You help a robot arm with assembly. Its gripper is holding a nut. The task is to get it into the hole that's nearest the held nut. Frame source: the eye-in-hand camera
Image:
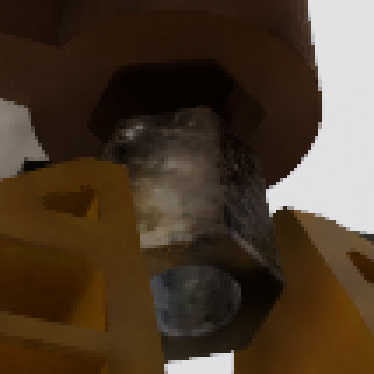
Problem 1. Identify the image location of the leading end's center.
[174, 170]
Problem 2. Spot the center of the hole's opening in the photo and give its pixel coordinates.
[175, 120]
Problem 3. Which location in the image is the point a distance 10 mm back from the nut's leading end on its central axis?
[181, 235]
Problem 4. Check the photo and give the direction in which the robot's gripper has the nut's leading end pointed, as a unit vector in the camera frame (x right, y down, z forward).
[-0.09, -0.48, 0.87]
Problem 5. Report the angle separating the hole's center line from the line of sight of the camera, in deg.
47
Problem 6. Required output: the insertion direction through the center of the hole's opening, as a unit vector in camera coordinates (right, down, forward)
[0.00, -0.58, 0.81]
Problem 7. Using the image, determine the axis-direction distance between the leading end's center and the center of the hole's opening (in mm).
2.5
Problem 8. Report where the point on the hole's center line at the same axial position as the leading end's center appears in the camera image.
[175, 136]
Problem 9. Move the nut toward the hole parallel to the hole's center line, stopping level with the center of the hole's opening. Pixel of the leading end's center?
[174, 153]
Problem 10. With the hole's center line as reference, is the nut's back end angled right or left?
Right
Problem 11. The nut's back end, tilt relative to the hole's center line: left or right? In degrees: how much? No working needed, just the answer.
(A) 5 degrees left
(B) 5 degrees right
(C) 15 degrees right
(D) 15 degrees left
B
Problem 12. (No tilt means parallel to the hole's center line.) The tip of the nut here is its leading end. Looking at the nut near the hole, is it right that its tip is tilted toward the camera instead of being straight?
No
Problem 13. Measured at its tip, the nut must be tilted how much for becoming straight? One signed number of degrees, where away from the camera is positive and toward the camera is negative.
-7°
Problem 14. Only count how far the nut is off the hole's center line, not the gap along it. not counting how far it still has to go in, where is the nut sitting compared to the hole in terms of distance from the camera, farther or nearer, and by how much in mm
farther, 5.7 mm
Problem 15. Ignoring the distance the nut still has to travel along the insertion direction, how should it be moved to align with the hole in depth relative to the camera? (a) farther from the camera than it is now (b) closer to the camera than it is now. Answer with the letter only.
b
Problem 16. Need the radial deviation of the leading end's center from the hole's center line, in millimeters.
5.7
